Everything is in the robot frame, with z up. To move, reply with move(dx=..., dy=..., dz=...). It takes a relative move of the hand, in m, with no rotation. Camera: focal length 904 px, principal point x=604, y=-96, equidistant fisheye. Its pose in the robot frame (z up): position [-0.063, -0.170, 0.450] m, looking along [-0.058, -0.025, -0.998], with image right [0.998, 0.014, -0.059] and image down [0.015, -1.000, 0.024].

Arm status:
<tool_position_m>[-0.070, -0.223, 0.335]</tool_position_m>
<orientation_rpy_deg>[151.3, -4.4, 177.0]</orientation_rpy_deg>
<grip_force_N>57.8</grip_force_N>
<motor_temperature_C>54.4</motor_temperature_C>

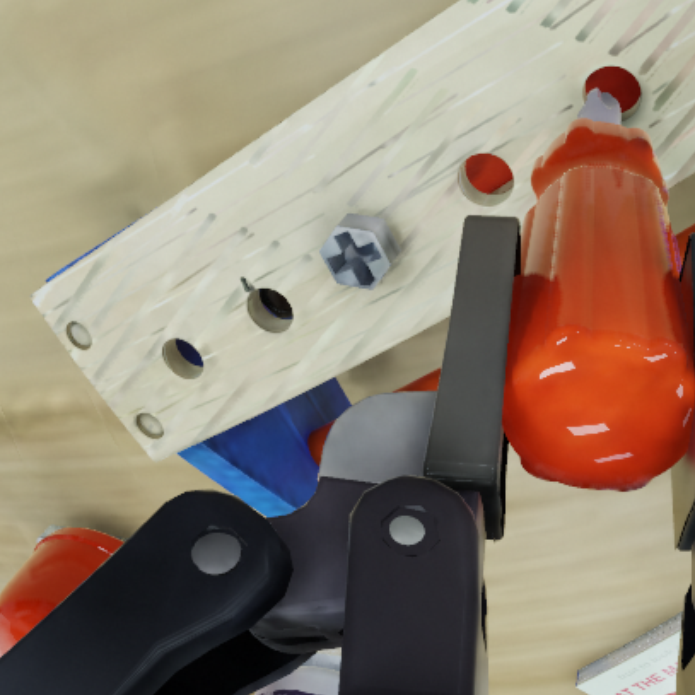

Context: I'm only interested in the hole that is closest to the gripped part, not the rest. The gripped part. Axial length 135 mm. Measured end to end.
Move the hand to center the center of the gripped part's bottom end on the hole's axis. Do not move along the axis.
move(dx=0.003, dy=0.000, dz=0.000)
